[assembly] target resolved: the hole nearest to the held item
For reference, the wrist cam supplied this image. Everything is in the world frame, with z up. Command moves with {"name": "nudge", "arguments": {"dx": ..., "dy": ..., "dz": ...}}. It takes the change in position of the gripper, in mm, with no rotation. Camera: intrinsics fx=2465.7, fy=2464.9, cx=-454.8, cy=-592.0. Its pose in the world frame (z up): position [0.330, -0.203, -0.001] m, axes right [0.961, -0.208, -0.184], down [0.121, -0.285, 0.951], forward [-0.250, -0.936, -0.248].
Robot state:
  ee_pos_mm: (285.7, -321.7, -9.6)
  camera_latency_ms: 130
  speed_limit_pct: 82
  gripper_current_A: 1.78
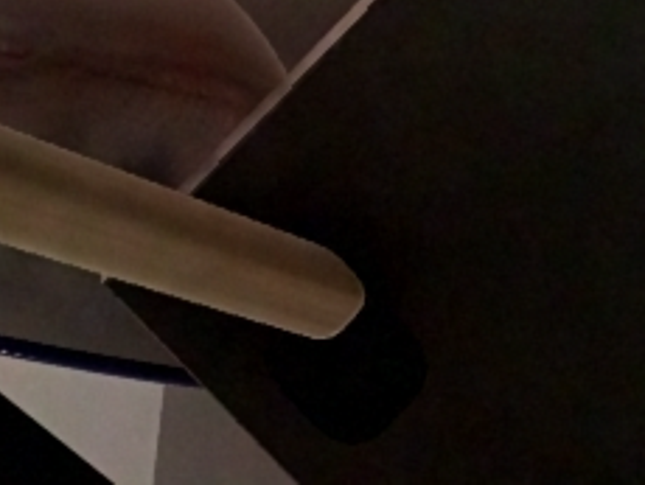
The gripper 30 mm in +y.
{"name": "nudge", "arguments": {"dx": 0.0, "dy": 30.0, "dz": 0.0}}

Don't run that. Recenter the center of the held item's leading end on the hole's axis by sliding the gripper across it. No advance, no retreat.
{"name": "nudge", "arguments": {"dx": 2.3, "dy": 0.0, "dz": 5.2}}
